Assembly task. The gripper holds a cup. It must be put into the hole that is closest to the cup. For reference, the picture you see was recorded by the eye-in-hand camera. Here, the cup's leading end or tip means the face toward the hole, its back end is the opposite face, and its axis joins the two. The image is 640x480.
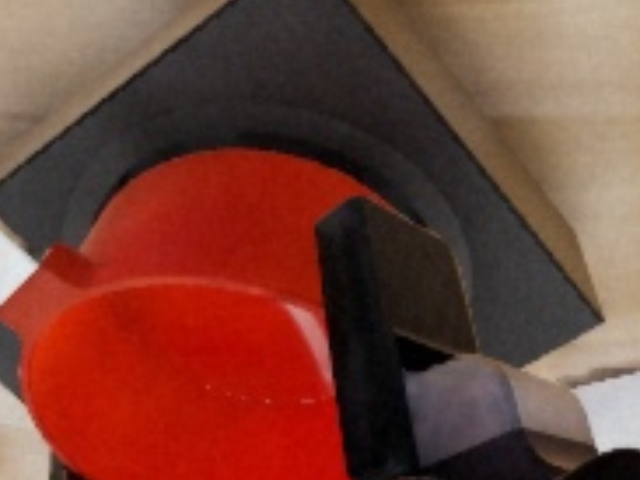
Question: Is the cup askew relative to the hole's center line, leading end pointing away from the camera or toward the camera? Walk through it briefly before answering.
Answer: If it were straight, the cup would be seen about 40° from end-on
It's seen about 43° from end-on
Its back end leans 43 - 40 = 3° away from the camera, so its leading end points toward the camera
Final answer: Toward

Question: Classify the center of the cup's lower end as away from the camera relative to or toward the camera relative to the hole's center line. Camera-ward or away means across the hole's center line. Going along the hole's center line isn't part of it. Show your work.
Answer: Leading end at (260, 290), hole at (260, 289)
Gap along the axis ≈ 5.3 mm
Pushed straight in, it lands at (264, 272)
Its miss has a component of 18.3 px toward the camera
Scale that way ≈ 4.24 px/mm
Offset = 18.3 / 4.24 = 4.3 mm
Final answer: Toward

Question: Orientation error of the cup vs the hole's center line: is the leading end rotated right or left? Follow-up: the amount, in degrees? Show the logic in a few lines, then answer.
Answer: Leading end at (260, 290)
30 mm back along its center line: (227, 422)
If it were straight, that would be at (232, 417)
The difference has a component of 4.1 px left
At about 6.98 px/mm, that's 4.1 / 6.98 = 0.6 mm
Its back end leans asin(0.6 / 30) = 1° that way, so its leading end points right
Final answer: Right, 1°
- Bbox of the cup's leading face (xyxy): [97, 145, 433, 401]
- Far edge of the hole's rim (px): (235, 405)
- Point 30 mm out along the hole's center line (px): (234, 410)
